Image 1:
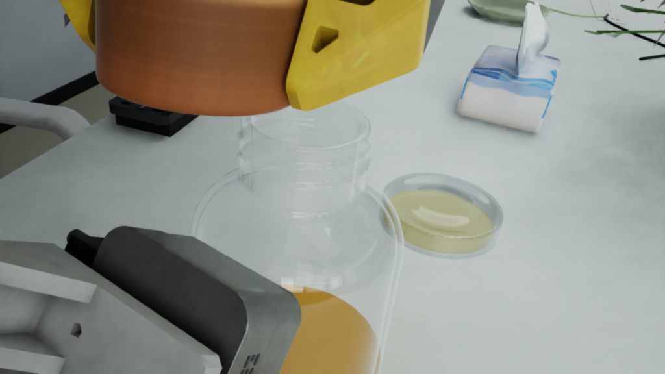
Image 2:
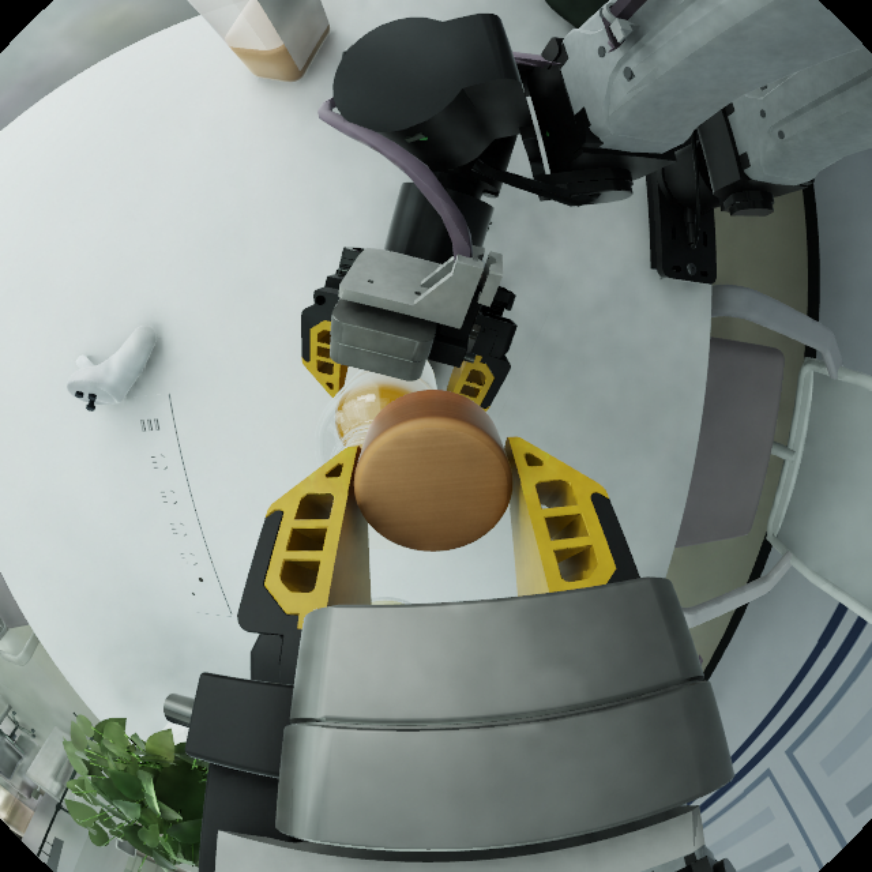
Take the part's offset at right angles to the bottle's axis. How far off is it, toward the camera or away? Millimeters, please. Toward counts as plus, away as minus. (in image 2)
+17.6 mm
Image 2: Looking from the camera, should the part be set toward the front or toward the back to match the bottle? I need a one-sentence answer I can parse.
It should be set toward the back.
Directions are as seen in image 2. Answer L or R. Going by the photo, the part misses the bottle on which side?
R
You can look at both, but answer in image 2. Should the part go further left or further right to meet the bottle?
left
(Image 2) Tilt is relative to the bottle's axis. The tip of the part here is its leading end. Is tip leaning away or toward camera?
toward
